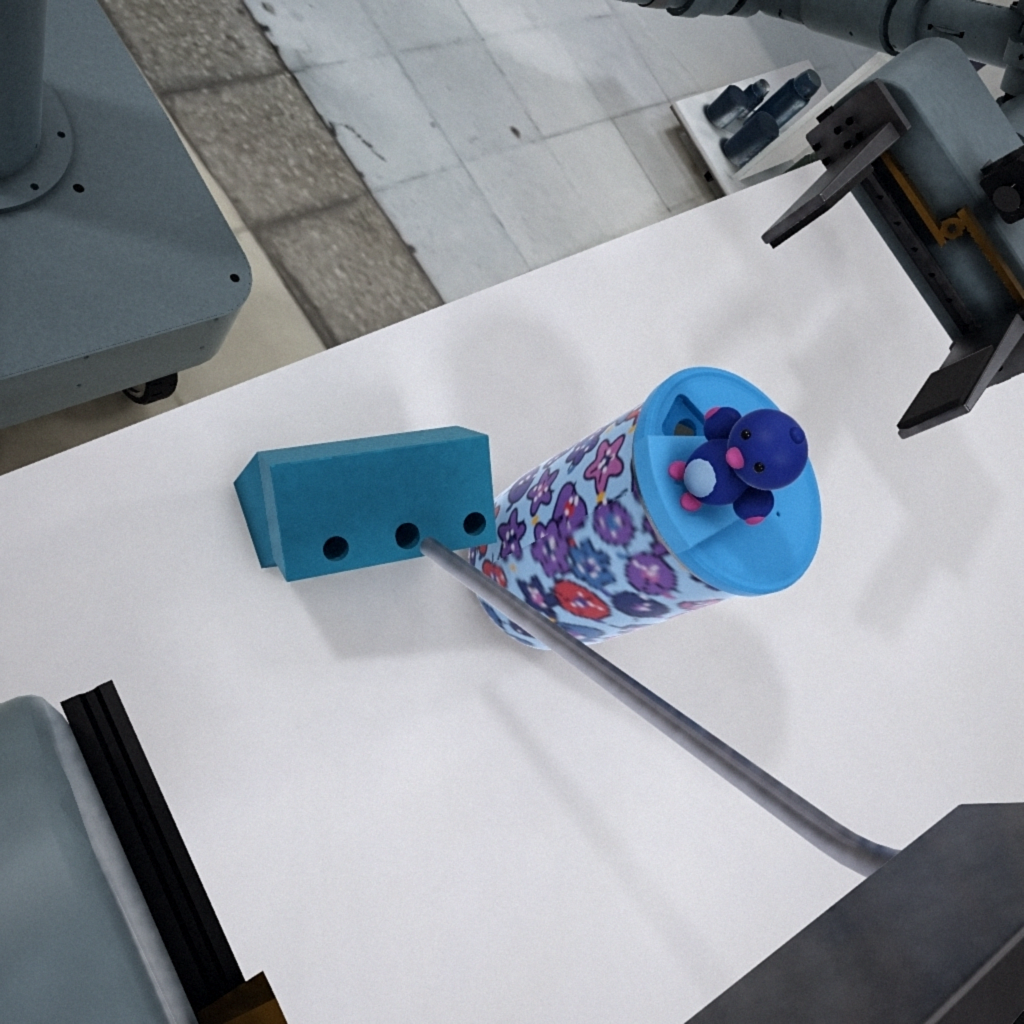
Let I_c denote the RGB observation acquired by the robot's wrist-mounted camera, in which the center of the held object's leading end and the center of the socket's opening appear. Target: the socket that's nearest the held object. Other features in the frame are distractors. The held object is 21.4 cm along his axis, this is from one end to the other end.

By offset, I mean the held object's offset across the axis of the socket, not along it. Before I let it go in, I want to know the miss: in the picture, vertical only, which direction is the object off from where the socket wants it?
Up

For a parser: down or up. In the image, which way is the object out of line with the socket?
up

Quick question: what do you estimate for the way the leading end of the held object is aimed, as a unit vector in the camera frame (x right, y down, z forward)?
[-0.57, -0.29, 0.77]

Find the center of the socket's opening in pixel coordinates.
(407, 536)

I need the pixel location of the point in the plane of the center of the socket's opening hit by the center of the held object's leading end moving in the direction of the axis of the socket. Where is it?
(405, 528)

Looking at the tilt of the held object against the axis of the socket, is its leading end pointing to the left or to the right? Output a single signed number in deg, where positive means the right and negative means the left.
-11

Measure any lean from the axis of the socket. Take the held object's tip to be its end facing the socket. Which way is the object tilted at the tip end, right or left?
Left

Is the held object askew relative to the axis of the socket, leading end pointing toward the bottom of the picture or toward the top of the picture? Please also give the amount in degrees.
Up, 7°

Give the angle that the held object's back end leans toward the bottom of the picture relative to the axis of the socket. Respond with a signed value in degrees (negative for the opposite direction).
+7

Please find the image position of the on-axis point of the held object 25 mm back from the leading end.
(470, 573)

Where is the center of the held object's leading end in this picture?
(427, 545)
